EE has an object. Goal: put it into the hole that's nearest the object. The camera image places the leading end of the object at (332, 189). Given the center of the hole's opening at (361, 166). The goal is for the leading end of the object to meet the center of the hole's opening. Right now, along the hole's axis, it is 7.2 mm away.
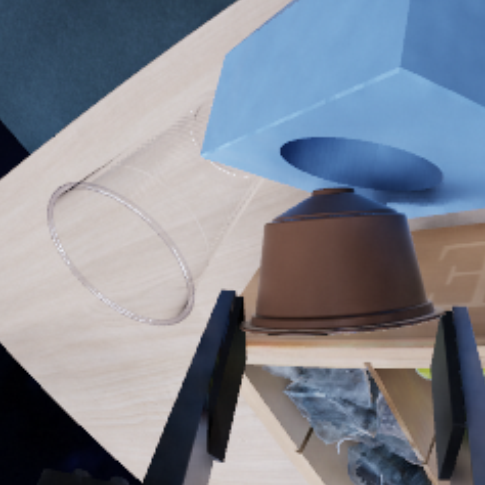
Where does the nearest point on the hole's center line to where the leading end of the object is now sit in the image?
(356, 192)
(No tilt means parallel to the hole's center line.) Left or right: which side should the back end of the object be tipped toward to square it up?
Left
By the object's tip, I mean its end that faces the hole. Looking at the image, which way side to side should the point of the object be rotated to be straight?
Right
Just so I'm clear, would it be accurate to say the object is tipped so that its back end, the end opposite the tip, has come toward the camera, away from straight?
No
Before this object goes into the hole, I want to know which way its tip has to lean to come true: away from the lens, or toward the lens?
Away from the lens
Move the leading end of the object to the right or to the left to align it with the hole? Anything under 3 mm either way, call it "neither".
Right
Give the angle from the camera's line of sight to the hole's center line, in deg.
74°
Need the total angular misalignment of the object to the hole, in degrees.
17°
